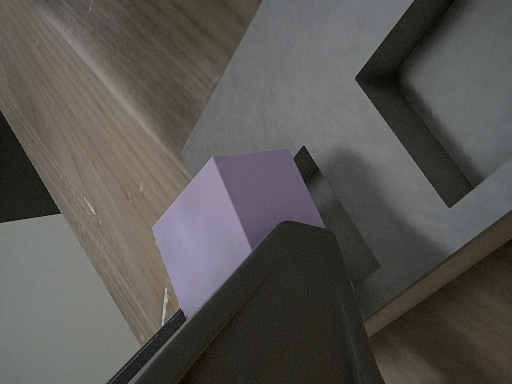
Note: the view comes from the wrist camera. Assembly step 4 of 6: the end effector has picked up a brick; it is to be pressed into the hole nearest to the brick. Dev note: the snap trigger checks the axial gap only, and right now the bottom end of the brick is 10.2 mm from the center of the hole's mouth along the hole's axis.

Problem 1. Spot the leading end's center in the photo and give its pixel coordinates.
[278, 247]
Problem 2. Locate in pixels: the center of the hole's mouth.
[302, 241]
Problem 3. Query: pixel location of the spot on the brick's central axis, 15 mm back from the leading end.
[222, 261]
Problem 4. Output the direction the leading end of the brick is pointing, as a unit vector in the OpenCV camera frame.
[0.78, -0.13, 0.61]
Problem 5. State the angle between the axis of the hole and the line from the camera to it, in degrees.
49°
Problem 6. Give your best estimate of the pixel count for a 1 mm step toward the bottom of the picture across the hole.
4.3
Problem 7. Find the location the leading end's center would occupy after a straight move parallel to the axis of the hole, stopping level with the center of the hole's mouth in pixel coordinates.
[312, 238]
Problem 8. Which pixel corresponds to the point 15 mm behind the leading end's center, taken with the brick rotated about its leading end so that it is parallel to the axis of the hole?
[222, 261]
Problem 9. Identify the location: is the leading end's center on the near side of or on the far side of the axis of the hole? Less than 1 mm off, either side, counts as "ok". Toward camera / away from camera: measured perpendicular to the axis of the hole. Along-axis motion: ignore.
Near side
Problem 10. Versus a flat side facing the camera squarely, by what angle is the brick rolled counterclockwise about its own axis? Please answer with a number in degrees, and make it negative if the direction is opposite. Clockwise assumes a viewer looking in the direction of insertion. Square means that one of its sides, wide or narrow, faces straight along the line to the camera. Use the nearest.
15
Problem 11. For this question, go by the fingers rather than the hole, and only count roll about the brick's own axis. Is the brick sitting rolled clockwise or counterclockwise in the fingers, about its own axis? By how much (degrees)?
Clockwise, 1°
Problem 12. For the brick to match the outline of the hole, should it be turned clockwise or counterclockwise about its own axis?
Counterclockwise
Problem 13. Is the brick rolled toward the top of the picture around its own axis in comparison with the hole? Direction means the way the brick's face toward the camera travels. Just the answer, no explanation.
No
